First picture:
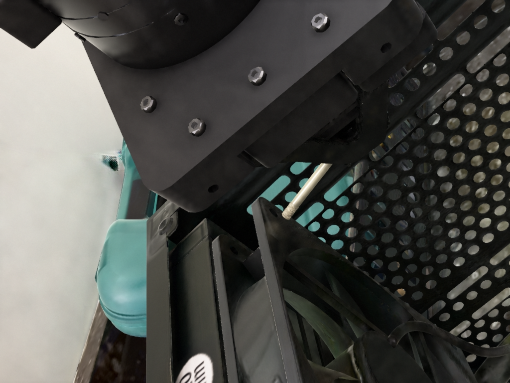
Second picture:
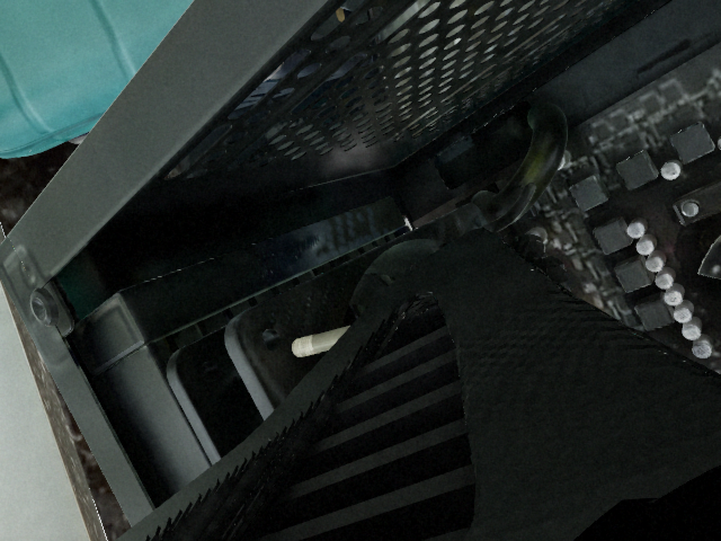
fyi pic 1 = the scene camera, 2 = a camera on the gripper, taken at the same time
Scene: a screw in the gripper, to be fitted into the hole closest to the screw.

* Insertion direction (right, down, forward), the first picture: [-0.69, 0.65, 0.30]
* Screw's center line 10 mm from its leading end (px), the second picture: (329, 340)
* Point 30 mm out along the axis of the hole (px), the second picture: (391, 276)
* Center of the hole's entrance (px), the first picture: (273, 212)
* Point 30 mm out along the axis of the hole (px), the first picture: (334, 156)
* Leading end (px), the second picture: (298, 348)
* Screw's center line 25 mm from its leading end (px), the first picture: (325, 165)

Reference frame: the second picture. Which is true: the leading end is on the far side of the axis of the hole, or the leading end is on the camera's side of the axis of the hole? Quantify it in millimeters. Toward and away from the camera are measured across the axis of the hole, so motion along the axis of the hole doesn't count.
Far side, 2.5 mm

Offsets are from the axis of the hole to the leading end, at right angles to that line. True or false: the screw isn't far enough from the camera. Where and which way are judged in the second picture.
False
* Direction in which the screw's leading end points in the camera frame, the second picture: [-0.61, 0.23, 0.75]
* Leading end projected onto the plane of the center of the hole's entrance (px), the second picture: (288, 352)

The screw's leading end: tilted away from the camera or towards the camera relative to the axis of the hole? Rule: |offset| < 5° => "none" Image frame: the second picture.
Away

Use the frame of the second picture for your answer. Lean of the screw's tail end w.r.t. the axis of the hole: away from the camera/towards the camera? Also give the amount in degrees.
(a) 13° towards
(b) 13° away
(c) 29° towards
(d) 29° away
a
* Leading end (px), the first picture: (285, 217)
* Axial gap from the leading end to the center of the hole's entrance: 2.8 mm
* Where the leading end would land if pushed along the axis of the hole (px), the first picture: (279, 222)
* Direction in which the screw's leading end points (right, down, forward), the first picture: [-0.52, 0.71, 0.48]

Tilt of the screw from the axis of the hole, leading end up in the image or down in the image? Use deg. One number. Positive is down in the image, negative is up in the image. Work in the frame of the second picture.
-6

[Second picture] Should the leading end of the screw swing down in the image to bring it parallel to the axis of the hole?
Yes
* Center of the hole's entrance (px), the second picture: (271, 339)
